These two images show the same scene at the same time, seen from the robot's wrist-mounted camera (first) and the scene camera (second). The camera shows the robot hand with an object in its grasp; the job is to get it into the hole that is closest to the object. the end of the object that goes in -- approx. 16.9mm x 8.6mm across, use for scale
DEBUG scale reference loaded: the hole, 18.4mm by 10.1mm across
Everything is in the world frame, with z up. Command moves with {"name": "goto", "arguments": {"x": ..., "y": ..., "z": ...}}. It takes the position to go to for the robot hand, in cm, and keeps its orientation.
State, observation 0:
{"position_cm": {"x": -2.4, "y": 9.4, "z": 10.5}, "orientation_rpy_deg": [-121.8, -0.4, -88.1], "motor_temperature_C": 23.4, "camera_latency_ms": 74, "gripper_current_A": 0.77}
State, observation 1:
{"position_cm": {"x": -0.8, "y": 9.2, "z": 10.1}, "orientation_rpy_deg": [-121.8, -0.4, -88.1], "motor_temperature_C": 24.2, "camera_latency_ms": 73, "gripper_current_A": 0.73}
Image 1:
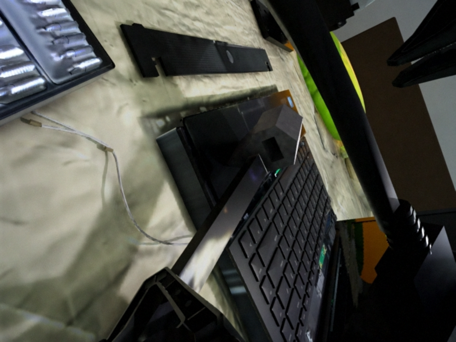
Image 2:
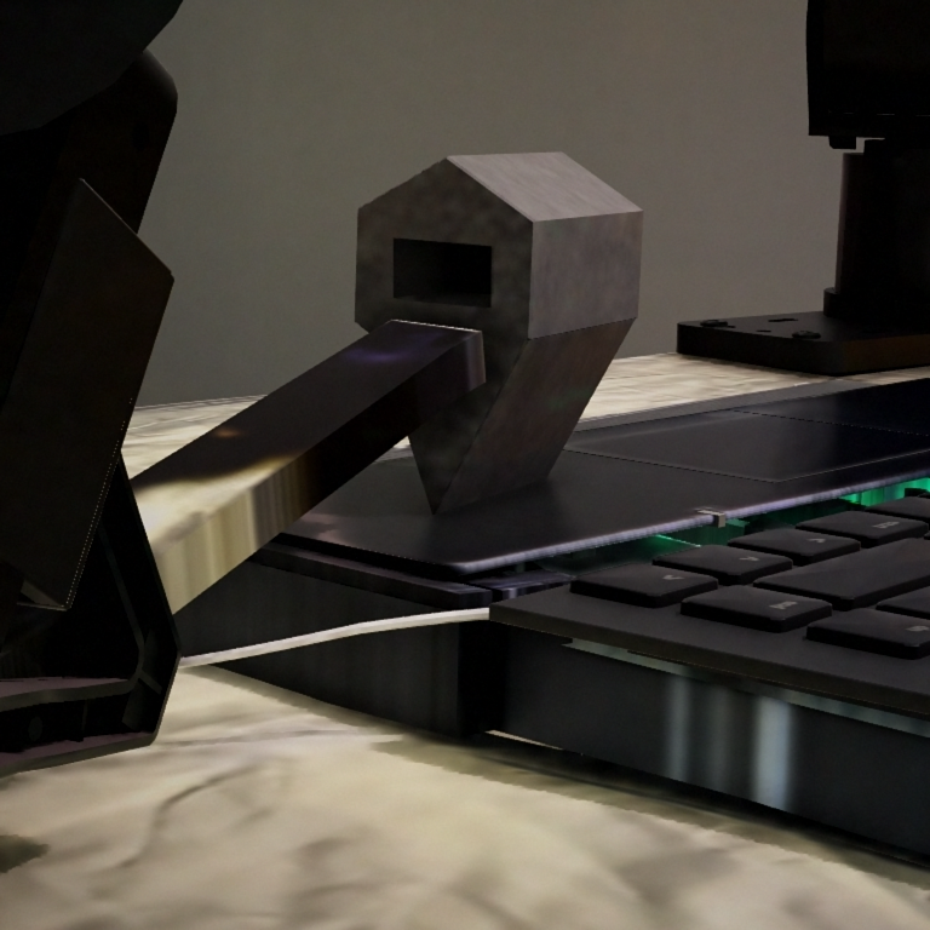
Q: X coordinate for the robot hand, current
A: -0.8 cm

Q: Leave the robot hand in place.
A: {"name": "goto", "arguments": {"x": -0.8, "y": 9.2, "z": 10.1}}

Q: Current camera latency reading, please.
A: 73 ms

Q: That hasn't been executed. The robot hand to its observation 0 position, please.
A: {"name": "goto", "arguments": {"x": -2.4, "y": 9.4, "z": 10.5}}
